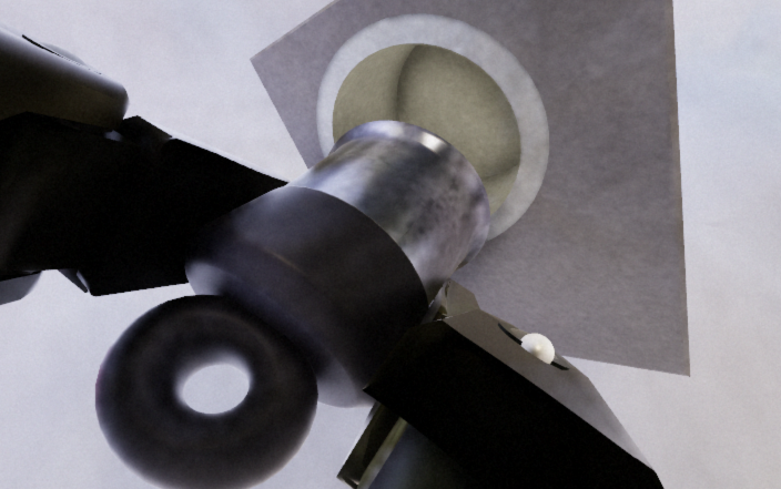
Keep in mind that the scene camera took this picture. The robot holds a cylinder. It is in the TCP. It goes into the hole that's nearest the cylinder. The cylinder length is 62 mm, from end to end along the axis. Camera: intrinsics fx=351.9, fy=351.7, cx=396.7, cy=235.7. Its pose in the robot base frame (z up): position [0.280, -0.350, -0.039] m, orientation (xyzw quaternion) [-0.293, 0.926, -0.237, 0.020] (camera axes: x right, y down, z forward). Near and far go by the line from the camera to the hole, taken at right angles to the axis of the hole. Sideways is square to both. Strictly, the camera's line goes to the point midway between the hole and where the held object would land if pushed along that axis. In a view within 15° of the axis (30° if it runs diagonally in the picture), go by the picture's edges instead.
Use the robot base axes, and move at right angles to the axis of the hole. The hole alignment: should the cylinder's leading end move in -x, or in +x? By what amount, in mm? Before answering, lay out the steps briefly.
Move down in the image ≈ -6.3 mm, along [-0.93, 0.10, -0.34]
Move away from the camera ≈ -11.2 mm, along [0.36, 0.26, -0.90]
x: -6.3 × -0.93 + -11.2 × 0.36 = 1.8 mm
Answer: 1.8 mm +x
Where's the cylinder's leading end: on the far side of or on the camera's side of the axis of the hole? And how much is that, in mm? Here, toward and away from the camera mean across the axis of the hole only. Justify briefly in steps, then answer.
Leading end at (399, 206), hole at (414, 152)
Gap along the axis ≈ 3.0 mm
Pushed straight in, it lands at (405, 199)
Its miss has a component of 38.0 px away from the camera
Scale that way ≈ 3.4 px/mm
Offset = 38.0 / 3.4 = 11.2 mm
Answer: 11.2 mm to the far side
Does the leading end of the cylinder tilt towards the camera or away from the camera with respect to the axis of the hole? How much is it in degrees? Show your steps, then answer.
If it were straight, the cylinder would be seen about 45° from end-on
It's seen about 45° from end-on
Its back end leans 45 - 45 = 0°
Answer: 0°
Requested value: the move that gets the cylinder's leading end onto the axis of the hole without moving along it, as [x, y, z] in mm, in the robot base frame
[1.9, -3.5, 12.2]
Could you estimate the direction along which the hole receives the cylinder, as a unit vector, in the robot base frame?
[0.00, -0.96, -0.28]
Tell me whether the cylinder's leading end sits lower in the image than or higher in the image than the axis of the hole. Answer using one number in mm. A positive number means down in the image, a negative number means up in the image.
+6.3
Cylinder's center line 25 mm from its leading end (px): (333, 274)
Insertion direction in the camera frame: [0.50, -0.56, 0.66]
